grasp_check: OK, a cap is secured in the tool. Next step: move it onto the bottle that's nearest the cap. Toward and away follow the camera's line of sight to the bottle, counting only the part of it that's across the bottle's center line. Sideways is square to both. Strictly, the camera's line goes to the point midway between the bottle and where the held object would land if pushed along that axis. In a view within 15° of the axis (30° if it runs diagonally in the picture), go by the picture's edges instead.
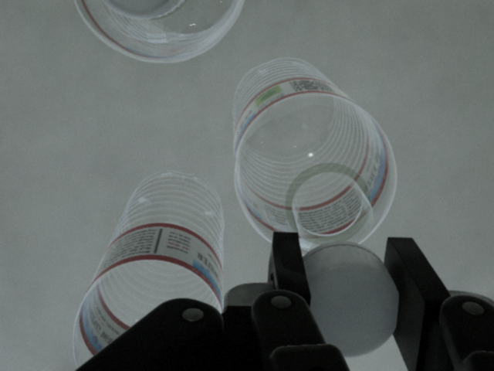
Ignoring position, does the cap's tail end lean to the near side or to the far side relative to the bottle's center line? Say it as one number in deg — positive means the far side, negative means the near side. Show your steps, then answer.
If it were straight, the cap would be seen about 30° from end-on
It's seen about 27° from end-on
Its tail end leans 30 - 27 = 3° to the near side, so its leading end points to the far side
=> -3

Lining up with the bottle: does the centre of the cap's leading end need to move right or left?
right

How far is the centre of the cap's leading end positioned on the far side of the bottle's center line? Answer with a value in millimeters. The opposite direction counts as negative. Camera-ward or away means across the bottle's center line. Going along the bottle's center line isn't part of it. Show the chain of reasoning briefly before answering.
Leading end at [339, 288], bottle at [328, 205]
Gap along the axis ≈ 41.3 mm
Pushed straight on, it lands at [317, 231]
Its miss has a component of 19.2 px to the far side
Scale that way ≈ 2.68 px/mm
Offset = 19.2 / 2.68 = 7.2 mm
=> 7.2
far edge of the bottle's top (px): [343, 242]
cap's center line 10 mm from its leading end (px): [345, 304]
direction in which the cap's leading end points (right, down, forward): [-0.02, -0.27, 0.96]
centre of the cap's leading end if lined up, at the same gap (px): [353, 257]
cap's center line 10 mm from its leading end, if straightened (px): [346, 306]
